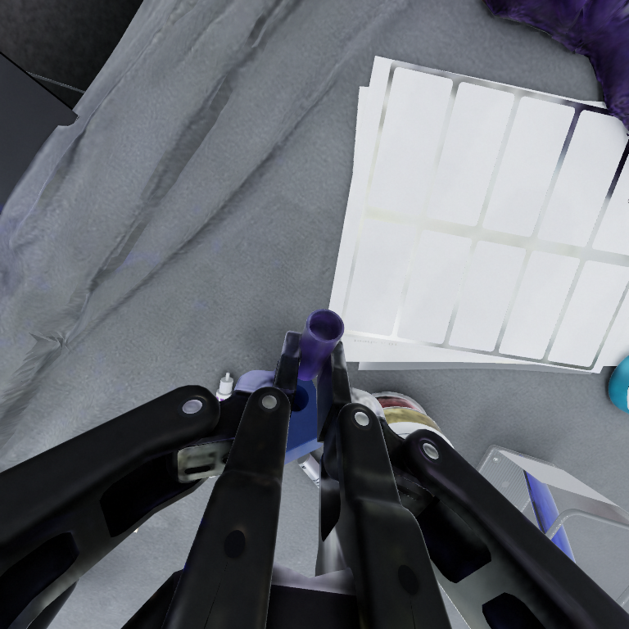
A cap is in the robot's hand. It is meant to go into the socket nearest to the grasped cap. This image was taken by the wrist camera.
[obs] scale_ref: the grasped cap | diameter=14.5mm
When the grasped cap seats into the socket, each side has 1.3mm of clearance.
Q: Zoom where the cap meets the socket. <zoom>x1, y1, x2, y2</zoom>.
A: <zoom>240, 270, 440, 470</zoom>
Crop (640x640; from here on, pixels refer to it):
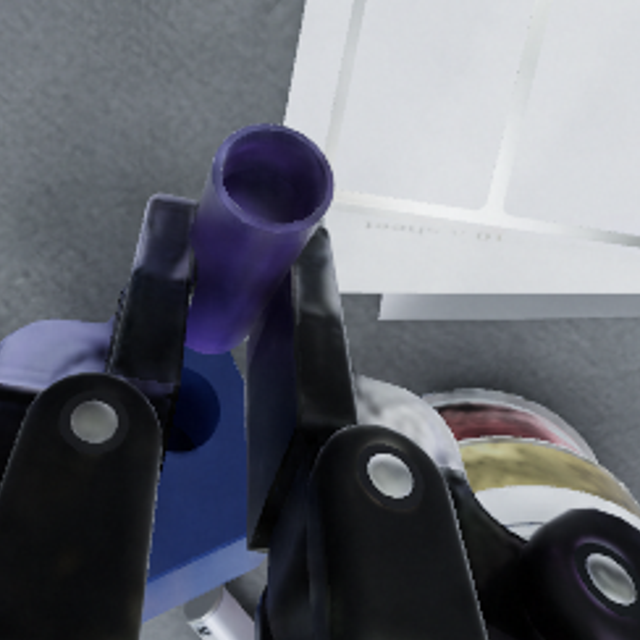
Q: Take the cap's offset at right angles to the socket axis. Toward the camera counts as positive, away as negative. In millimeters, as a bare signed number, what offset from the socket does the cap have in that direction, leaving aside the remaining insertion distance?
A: -2
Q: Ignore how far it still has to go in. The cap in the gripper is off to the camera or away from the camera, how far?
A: Away from the camera, 2 mm.
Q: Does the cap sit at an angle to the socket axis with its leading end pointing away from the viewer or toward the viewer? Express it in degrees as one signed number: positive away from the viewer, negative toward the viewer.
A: +11
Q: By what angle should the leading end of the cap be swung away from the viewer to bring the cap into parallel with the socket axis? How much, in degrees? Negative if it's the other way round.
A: -11
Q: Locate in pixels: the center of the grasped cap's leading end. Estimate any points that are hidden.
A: (210, 310)
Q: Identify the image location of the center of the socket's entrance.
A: (177, 407)
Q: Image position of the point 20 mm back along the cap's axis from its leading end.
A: (232, 262)
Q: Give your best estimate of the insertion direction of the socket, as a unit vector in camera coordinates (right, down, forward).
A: [-0.20, 0.68, 0.70]
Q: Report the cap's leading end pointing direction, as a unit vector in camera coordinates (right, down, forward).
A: [-0.19, 0.53, 0.83]
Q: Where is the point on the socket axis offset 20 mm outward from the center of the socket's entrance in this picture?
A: (193, 359)
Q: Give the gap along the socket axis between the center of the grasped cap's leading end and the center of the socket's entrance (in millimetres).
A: 33
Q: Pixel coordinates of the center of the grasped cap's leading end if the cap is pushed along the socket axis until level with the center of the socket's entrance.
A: (180, 398)
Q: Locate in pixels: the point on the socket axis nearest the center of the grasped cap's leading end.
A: (206, 320)
